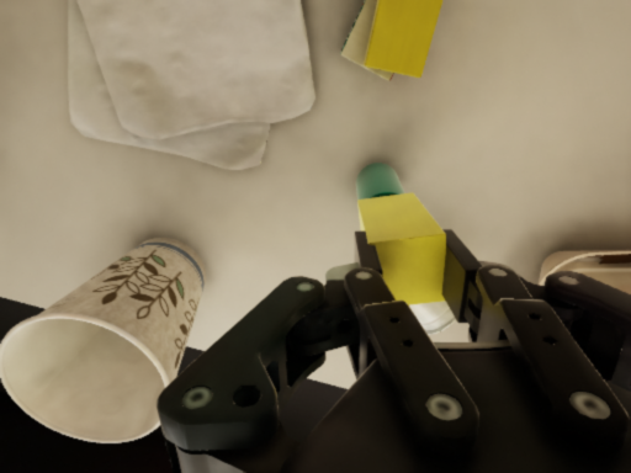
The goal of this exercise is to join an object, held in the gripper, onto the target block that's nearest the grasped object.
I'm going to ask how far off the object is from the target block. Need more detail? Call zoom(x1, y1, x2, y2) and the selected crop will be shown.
zoom(300, 180, 470, 350)
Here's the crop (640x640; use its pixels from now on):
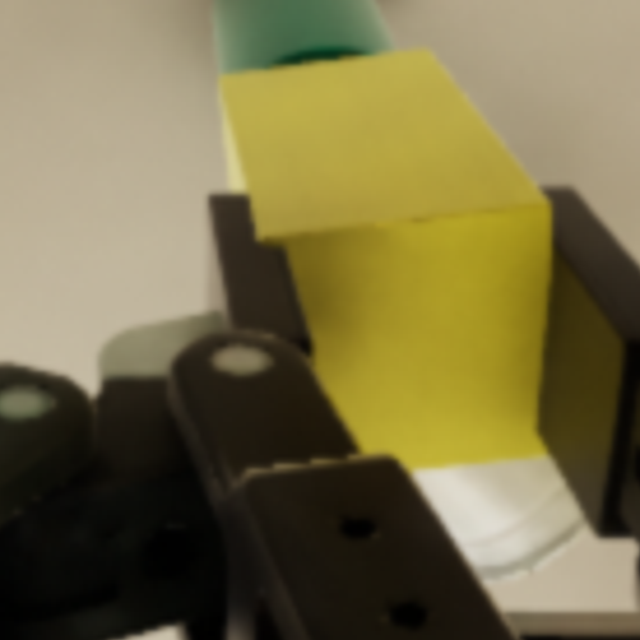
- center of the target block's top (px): (326, 142)
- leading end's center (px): (331, 159)
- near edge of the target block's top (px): (300, 52)
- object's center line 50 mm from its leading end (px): (395, 307)
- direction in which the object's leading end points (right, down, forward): [0.03, -0.36, 0.93]
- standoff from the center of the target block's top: 2.6 mm
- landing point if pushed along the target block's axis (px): (329, 152)
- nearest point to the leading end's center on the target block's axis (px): (328, 149)
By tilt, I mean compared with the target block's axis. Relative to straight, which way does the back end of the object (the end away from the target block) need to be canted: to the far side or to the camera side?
Far side
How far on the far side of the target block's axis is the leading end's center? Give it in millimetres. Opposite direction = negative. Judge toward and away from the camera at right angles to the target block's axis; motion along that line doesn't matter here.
+1.6
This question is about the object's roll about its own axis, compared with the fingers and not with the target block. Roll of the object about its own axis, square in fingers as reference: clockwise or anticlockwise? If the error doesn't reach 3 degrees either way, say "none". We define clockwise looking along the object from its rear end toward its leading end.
anticlockwise
